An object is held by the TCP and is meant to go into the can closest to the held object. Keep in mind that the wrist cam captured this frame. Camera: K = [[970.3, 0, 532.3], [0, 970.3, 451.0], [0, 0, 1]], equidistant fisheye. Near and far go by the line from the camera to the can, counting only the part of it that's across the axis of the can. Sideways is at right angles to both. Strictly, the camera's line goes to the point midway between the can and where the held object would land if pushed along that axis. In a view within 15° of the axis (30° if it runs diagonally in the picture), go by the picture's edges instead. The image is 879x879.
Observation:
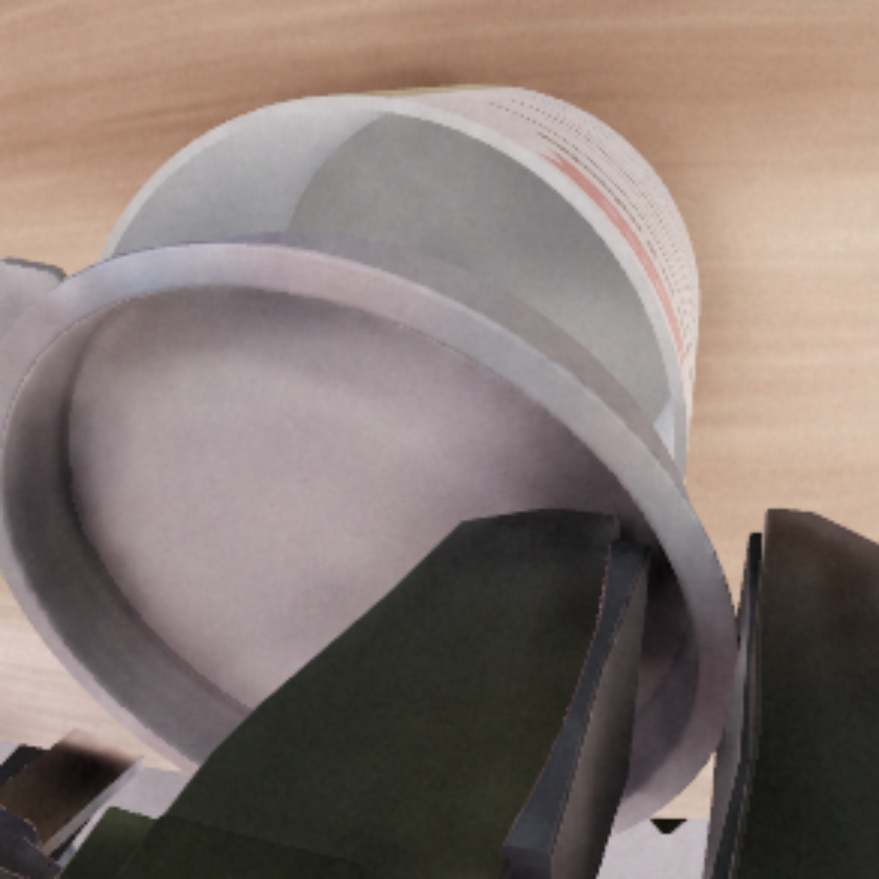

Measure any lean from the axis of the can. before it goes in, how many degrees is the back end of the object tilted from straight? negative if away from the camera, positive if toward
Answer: -11.1°
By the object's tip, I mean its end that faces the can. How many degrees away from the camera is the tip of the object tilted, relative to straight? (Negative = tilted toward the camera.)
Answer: -11.1°
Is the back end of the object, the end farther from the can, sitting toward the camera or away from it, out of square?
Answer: Away from it
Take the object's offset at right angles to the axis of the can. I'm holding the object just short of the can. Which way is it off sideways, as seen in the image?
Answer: Right.
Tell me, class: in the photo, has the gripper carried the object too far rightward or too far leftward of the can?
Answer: It has carried it too far rightward.
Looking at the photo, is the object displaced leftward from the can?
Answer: No
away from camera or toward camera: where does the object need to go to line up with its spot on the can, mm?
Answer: toward camera, 2.5 mm
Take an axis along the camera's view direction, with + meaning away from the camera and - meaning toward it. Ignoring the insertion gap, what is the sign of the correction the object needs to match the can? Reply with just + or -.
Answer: -
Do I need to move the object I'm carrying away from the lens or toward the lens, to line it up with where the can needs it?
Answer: I need to move it toward the lens.
